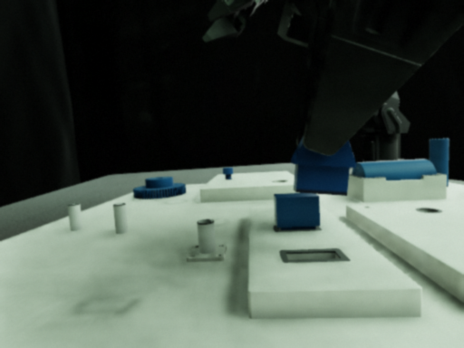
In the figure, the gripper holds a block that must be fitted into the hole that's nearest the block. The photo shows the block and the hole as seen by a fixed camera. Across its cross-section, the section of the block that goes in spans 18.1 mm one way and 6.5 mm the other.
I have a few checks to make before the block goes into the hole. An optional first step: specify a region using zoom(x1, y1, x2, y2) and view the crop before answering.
zoom(220, 120, 400, 300)
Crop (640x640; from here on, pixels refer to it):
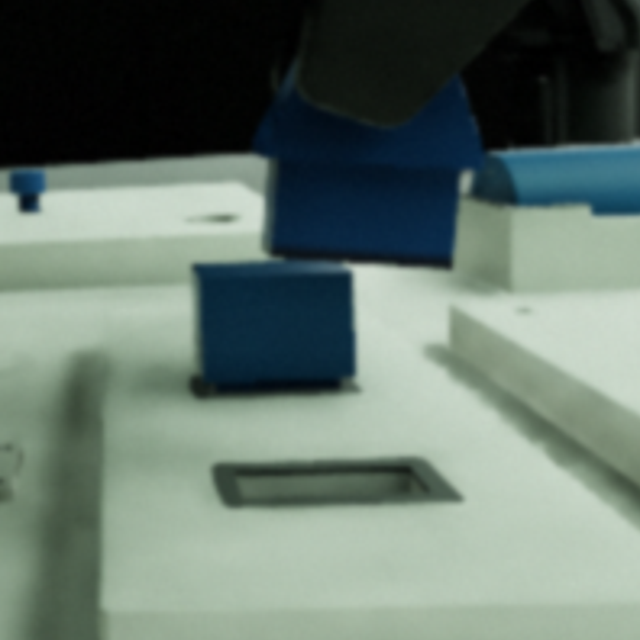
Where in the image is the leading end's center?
(353, 259)
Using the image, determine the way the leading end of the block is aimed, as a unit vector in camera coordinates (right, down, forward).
[-0.05, 0.99, 0.09]
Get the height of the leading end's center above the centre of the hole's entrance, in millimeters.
24
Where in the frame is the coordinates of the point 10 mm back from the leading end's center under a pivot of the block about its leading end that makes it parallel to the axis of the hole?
(350, 164)
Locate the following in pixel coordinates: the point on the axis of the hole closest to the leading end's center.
(321, 261)
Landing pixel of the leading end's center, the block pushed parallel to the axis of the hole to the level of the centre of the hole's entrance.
(359, 477)
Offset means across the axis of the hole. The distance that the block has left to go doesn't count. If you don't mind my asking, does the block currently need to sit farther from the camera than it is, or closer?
closer
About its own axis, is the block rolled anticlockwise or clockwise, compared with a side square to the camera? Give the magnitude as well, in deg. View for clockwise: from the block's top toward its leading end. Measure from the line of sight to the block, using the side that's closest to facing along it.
14° anticlockwise
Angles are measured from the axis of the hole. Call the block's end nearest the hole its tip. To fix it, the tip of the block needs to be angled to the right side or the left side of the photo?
It needs to be angled to the right side.
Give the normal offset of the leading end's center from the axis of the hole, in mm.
3
